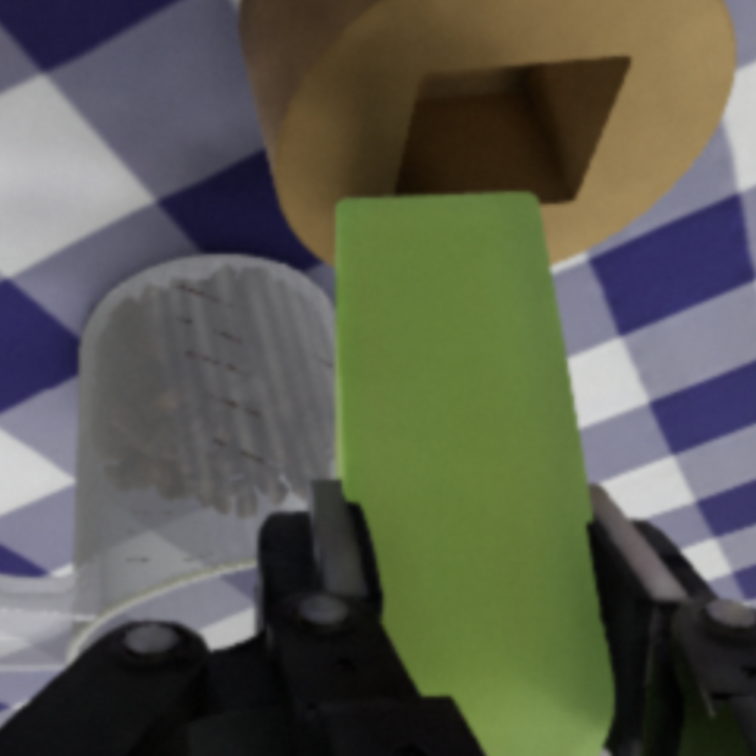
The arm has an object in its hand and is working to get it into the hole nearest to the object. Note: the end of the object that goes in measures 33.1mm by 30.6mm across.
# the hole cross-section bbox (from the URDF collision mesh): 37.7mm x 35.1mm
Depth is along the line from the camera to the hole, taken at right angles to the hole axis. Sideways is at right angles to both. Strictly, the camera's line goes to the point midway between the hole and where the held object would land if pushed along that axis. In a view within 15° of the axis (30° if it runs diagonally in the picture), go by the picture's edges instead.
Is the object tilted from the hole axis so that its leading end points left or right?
Right

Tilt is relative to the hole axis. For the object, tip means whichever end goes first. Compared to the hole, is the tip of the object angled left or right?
Right.

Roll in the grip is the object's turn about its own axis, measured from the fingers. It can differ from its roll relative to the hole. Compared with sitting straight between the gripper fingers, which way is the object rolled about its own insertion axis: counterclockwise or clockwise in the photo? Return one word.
counterclockwise

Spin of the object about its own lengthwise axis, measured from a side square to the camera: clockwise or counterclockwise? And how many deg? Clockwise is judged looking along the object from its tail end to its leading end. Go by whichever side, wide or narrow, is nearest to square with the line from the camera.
Clockwise, 7.4°

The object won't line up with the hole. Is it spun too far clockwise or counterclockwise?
It's spun 5.5° too far counterclockwise.

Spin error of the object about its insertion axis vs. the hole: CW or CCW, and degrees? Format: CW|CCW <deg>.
CCW 5.5

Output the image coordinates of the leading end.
[429, 247]

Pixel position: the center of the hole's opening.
[504, 141]

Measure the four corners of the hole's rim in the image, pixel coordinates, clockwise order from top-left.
[417, 72], [633, 55], [578, 201], [389, 220]

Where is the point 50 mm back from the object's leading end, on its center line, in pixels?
[455, 514]

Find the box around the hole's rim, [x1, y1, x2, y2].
[389, 55, 633, 220]

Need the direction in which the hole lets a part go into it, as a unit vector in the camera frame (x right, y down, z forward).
[-0.17, -0.80, 0.57]

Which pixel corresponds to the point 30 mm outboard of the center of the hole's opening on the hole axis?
[558, 268]

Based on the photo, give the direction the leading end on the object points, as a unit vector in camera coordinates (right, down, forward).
[0.00, -0.83, 0.56]

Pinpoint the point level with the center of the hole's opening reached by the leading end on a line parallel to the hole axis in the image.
[402, 168]

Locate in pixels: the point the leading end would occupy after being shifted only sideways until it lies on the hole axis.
[537, 220]
